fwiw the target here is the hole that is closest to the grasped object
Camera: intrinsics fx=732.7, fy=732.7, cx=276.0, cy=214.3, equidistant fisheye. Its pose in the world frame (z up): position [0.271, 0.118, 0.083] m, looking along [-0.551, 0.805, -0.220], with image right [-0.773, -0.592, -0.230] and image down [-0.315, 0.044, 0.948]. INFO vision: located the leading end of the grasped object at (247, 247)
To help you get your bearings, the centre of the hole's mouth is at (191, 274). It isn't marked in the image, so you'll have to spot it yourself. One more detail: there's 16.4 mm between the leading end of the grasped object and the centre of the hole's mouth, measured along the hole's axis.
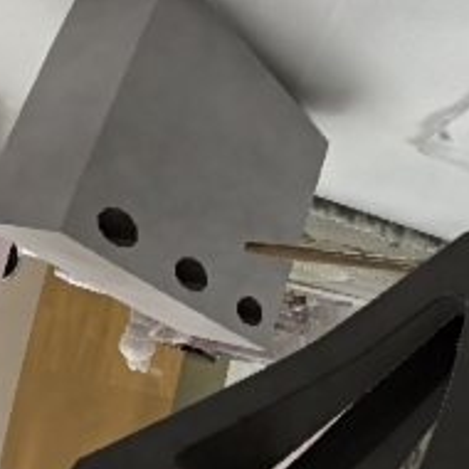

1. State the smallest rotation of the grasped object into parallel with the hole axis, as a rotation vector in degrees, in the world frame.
[2, -1, -11]
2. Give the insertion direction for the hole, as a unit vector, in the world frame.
[0.36, 0.93, 0.00]
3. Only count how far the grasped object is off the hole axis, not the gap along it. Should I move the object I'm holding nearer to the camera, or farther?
I should move it farther.
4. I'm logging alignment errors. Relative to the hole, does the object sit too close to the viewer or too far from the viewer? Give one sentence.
It sits too close to the viewer.
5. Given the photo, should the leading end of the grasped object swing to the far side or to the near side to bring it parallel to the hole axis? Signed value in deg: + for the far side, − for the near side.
-12
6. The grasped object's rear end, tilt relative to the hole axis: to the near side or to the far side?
Near side
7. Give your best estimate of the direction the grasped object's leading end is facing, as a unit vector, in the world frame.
[0.17, 0.98, -0.04]
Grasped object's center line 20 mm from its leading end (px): (314, 255)
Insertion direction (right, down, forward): [-0.83, -0.07, 0.55]
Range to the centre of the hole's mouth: 17.3 cm
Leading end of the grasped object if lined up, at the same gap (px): (248, 283)
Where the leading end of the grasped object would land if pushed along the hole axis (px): (190, 240)
